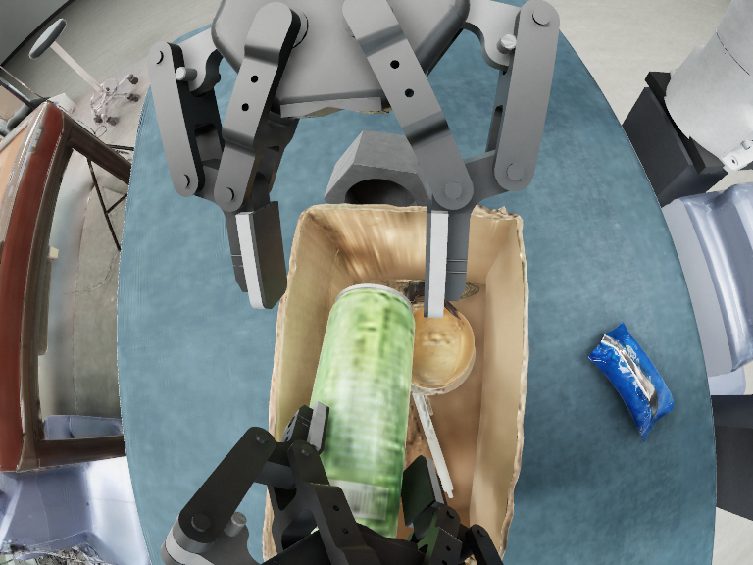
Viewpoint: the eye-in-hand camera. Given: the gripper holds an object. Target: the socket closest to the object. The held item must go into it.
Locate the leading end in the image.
(373, 308)
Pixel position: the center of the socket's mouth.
(380, 207)
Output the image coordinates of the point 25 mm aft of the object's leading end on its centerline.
(369, 340)
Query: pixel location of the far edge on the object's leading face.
(370, 328)
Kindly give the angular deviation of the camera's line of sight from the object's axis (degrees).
56
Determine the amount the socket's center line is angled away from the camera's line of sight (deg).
44
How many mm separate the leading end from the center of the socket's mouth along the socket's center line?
92 mm
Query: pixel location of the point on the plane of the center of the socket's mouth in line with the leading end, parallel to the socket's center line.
(389, 212)
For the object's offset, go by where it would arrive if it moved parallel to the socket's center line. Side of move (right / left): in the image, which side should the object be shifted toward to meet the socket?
Left
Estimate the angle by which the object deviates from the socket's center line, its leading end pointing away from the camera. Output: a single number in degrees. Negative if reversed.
5
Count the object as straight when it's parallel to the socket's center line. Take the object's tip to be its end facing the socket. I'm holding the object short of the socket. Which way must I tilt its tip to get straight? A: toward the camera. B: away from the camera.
A
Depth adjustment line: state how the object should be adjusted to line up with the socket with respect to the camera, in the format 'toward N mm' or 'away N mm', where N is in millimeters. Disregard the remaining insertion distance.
toward 4 mm
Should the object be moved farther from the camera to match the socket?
No
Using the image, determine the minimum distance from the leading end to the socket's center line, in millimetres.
10
